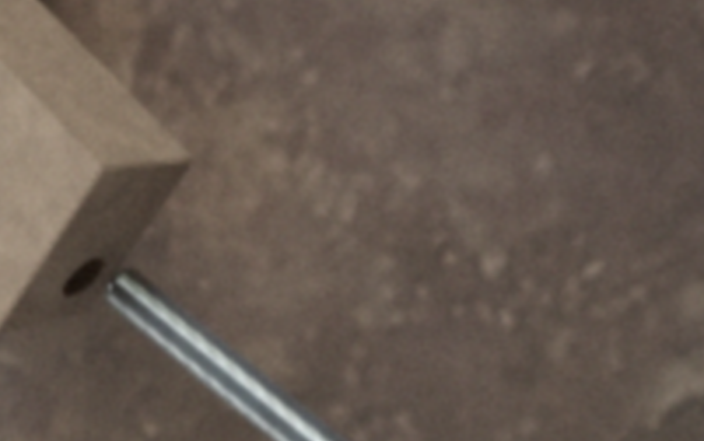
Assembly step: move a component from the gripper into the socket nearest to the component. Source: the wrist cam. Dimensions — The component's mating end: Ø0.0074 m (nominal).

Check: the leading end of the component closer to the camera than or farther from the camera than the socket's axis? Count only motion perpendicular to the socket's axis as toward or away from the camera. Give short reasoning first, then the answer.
Leading end at (116, 282), socket at (83, 277)
Gap along the axis ≈ 3.1 mm
Pushed straight in, it lands at (104, 269)
Its miss has a component of 8.7 px farther from the camera
Scale that way ≈ 2.23 px/mm
Offset = 8.7 / 2.23 = 3.9 mm
=> farther
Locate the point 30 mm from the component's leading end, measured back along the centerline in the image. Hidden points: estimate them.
(250, 391)
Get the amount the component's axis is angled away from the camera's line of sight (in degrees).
66 degrees
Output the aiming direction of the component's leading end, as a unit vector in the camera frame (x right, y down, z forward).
[-0.75, -0.61, 0.24]
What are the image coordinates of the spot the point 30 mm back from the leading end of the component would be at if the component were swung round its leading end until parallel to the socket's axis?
(237, 409)
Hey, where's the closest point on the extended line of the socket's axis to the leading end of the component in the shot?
(95, 290)
